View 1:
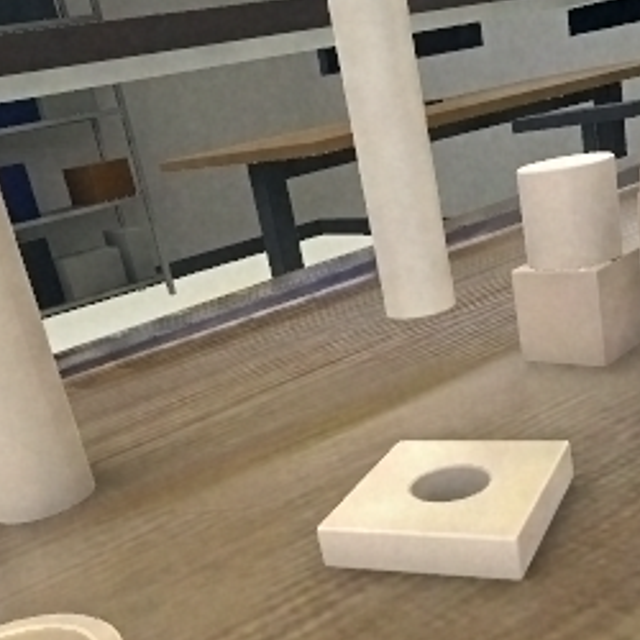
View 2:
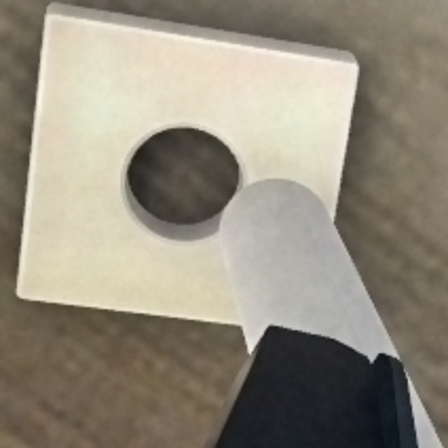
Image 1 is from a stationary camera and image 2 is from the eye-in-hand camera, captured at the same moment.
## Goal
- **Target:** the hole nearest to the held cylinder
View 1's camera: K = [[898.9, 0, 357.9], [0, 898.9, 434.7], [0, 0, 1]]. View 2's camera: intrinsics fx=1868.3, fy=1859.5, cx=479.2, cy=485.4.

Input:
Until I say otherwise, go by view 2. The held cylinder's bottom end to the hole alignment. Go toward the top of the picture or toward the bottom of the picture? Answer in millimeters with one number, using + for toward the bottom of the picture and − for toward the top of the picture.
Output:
2.5
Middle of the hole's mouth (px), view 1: [450, 482]
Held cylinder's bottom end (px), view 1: [421, 309]
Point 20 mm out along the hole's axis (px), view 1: [435, 396]
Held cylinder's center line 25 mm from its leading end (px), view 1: [400, 191]
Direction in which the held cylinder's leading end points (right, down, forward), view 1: [0.20, 0.92, 0.34]
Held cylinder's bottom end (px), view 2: [275, 233]
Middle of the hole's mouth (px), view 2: [184, 185]
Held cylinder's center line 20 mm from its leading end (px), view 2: [289, 276]
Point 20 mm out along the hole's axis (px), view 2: [188, 222]
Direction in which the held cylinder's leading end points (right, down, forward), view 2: [-0.18, -0.39, 0.90]
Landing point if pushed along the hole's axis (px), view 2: [259, 165]
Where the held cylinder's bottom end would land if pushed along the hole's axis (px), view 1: [446, 461]
